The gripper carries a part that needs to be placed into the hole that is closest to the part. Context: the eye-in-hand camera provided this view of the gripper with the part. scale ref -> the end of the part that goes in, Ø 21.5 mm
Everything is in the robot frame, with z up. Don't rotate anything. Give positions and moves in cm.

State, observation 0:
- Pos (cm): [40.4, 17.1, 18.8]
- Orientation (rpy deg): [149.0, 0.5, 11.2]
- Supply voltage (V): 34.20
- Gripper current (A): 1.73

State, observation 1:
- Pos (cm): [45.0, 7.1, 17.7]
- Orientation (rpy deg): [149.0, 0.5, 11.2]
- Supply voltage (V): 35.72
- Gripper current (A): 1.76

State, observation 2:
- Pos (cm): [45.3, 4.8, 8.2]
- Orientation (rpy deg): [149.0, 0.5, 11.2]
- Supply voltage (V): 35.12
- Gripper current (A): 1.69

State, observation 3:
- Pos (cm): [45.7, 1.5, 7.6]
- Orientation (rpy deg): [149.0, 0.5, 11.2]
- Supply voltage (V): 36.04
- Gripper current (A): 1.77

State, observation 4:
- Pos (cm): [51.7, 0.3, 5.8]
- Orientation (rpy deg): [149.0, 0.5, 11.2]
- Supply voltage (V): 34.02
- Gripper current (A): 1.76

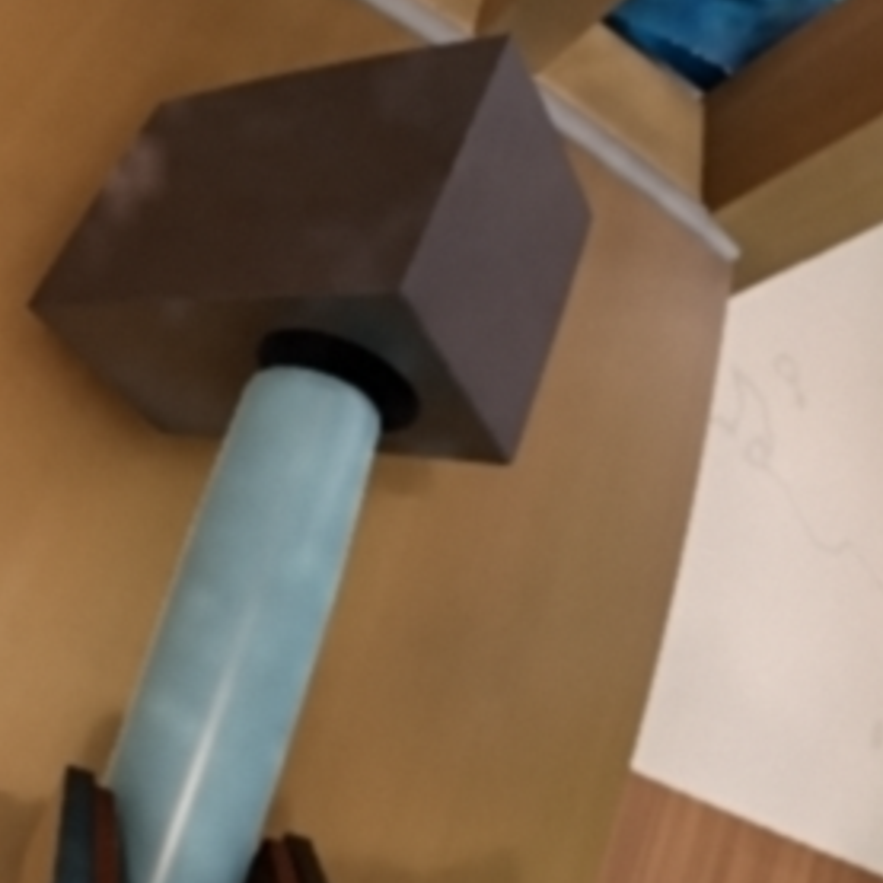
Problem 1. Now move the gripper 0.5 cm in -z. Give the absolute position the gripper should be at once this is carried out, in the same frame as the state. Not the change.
[51.7, 0.3, 5.3]
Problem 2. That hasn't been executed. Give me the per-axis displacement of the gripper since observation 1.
[6.7, -6.8, -11.9]
